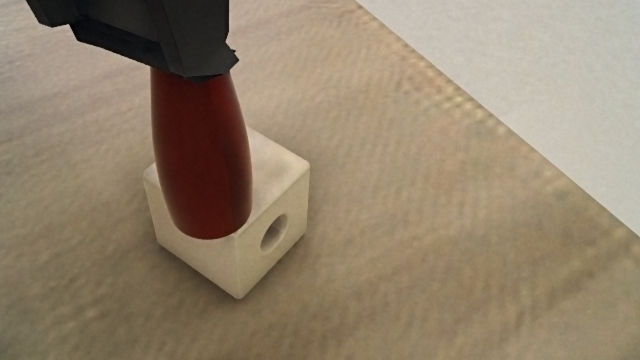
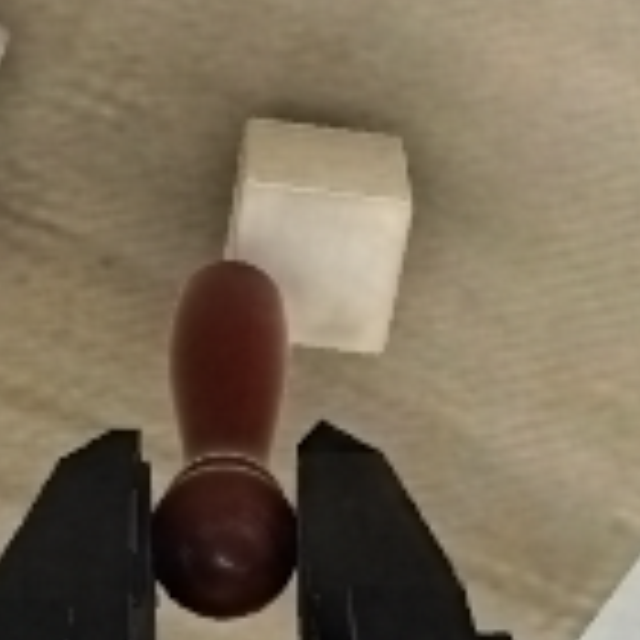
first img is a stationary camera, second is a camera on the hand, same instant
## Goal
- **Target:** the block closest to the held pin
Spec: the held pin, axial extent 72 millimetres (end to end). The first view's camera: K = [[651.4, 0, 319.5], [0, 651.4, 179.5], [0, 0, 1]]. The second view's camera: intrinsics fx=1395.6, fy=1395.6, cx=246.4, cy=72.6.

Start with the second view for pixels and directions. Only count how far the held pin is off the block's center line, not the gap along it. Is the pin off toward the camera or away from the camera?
away from the camera
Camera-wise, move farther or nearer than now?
Nearer
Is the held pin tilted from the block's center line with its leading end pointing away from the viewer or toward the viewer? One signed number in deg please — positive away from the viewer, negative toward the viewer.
3
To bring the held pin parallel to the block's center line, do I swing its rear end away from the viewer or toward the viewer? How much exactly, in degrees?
3 degrees away
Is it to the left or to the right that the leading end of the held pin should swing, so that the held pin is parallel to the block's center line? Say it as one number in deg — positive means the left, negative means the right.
0
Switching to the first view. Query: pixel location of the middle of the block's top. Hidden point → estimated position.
(227, 166)
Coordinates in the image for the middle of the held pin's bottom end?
(211, 209)
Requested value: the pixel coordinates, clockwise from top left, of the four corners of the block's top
(139, 171), (221, 107), (312, 161), (234, 235)
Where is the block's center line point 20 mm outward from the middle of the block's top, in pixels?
(224, 103)
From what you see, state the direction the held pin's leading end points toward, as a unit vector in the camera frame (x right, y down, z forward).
[-0.02, 0.68, 0.73]
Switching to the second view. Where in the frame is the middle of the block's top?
(315, 272)
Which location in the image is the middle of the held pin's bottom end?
(229, 307)
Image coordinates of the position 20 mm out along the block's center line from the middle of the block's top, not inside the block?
(321, 335)
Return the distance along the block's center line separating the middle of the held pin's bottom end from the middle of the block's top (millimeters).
2
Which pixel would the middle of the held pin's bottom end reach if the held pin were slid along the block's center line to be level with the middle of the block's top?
(230, 301)
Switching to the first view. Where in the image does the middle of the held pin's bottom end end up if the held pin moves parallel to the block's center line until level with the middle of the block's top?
(212, 215)
